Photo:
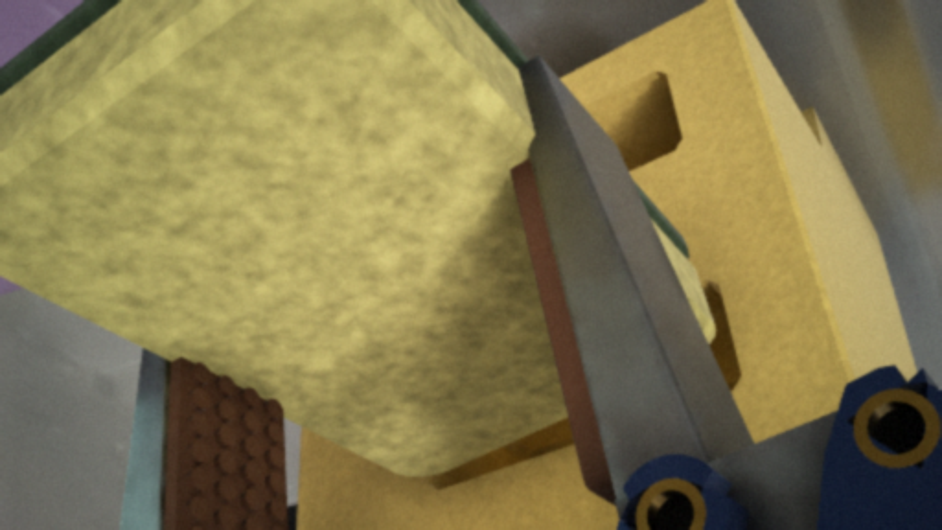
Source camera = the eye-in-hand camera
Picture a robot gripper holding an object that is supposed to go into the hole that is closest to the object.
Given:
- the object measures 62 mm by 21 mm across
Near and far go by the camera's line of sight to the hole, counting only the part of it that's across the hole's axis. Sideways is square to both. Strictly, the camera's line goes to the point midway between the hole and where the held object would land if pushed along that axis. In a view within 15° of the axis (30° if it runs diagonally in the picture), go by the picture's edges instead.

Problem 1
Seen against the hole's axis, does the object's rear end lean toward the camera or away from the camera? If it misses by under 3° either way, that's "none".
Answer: none

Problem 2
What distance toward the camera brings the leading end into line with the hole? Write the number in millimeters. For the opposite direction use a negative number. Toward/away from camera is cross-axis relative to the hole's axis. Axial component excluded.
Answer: -2.1

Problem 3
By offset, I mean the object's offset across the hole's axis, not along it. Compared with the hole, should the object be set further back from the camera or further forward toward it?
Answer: Further back

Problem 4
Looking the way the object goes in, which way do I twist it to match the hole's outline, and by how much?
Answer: Clockwise, 5.1°

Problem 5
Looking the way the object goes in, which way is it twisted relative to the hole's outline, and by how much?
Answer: Counterclockwise, 5.1°
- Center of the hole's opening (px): (566, 388)
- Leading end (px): (551, 372)
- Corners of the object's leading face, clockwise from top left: (415, 387), (682, 256), (717, 354), (427, 483)
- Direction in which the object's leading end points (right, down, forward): [0.56, 0.45, 0.70]
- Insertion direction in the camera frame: [0.56, 0.46, 0.69]
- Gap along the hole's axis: 8.7 mm
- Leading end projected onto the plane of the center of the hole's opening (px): (576, 391)
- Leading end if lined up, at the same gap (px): (542, 369)
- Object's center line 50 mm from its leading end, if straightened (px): (368, 234)
